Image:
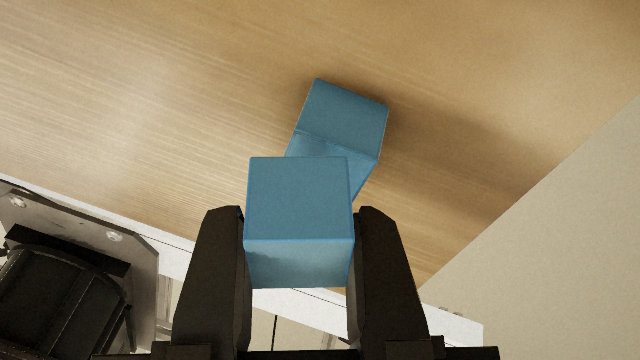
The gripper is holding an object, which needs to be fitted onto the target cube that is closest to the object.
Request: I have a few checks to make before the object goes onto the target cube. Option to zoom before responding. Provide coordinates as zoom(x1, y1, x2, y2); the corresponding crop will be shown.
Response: zoom(150, 0, 450, 300)
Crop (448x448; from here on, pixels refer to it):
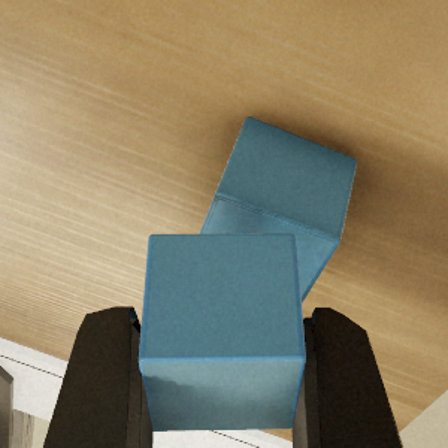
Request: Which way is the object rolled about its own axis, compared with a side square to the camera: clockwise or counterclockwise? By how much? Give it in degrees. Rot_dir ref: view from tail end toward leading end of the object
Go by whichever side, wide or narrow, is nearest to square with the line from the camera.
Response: Clockwise, 0.2°
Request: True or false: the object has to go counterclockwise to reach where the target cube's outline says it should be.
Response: False.
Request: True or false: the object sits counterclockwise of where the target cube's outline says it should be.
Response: True.
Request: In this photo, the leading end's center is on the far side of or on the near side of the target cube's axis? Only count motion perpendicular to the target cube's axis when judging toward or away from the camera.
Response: Near side
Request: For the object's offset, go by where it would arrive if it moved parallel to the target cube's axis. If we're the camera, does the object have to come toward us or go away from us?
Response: away from us
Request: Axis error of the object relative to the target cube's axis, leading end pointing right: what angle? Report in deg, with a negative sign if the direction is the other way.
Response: -15.0
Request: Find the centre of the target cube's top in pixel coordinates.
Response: (257, 258)
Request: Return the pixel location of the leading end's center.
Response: (222, 275)
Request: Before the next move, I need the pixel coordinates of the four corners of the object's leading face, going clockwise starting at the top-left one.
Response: (148, 232), (296, 231), (286, 312), (158, 313)
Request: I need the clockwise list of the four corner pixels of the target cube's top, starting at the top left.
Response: (212, 191), (342, 241), (296, 315), (183, 273)
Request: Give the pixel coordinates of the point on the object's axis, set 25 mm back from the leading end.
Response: (223, 381)
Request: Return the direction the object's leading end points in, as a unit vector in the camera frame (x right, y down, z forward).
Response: [-0.03, -0.79, 0.62]
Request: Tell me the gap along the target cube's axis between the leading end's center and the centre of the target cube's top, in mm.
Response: 14 mm
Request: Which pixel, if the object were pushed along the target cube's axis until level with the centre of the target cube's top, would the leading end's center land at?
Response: (238, 227)
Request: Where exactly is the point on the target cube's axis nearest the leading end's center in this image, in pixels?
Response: (243, 306)
